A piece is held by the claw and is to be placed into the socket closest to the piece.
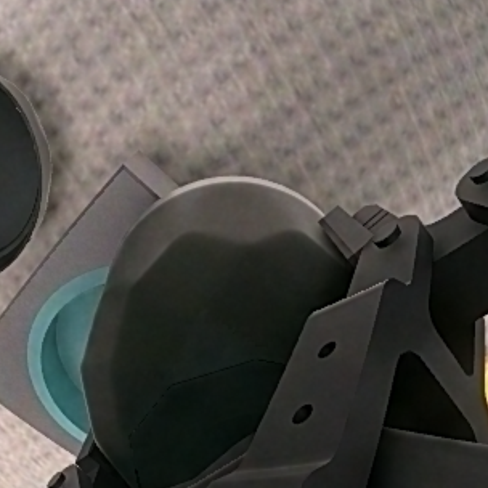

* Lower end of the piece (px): (232, 298)
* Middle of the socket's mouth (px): (146, 379)
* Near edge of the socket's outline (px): (150, 280)
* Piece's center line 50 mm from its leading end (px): (246, 406)
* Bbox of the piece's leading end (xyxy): [108, 176, 351, 395]
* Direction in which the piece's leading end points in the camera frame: [-0.06, -0.36, 0.93]
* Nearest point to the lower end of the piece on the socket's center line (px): (144, 386)
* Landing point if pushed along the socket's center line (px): (231, 293)
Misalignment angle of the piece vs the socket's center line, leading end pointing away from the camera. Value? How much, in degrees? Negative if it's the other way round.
-1
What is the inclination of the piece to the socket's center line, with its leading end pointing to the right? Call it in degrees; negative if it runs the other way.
-1
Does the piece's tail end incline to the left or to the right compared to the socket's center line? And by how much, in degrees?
Right, 1°
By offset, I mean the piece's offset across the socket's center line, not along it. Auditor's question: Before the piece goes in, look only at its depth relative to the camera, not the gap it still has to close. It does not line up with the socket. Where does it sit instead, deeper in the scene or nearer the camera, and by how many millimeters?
Nearer the camera, 37.3 mm
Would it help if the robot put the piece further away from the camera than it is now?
Yes
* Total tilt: 1°
